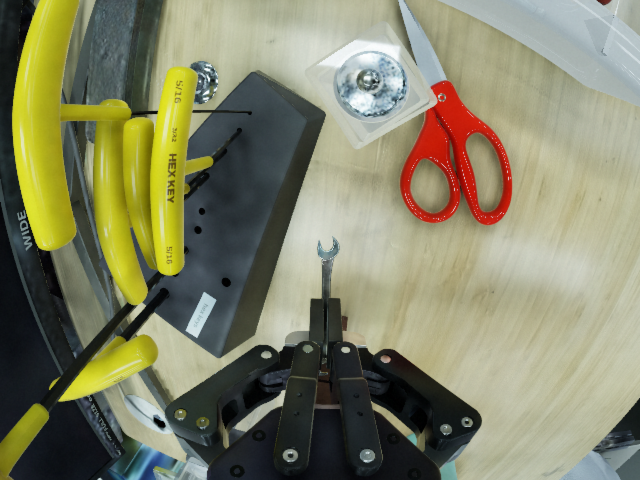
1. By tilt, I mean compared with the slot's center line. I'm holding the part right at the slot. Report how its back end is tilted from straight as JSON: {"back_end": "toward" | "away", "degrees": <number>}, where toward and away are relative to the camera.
{"back_end": "away", "degrees": 14}
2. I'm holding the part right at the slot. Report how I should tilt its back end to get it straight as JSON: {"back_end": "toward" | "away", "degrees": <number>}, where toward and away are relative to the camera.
{"back_end": "toward", "degrees": 14}
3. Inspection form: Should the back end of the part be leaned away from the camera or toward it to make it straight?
The back end should be leaned 14° toward the camera.
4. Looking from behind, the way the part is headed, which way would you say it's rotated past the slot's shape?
Counterclockwise.
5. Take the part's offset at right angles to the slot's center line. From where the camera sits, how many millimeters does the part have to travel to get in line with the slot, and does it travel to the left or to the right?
3.0 mm, to the right
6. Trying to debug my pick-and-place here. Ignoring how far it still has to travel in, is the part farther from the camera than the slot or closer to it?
Farther
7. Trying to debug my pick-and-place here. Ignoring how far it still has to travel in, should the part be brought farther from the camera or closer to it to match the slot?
Closer
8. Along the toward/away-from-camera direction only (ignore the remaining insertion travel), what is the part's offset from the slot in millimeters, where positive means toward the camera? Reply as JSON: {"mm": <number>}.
{"mm": -4.0}
